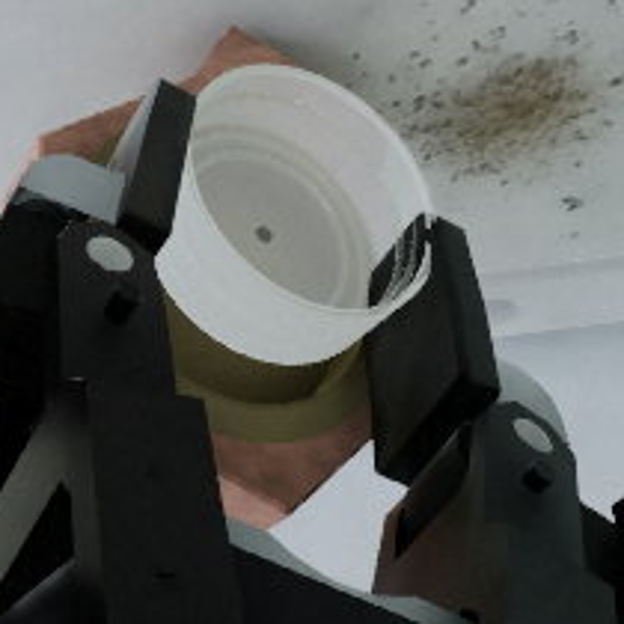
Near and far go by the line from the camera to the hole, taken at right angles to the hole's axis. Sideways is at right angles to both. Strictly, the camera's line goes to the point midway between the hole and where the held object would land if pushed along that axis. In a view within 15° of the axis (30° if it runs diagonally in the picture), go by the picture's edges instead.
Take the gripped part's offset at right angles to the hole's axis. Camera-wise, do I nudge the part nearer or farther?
nearer

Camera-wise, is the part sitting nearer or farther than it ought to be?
farther
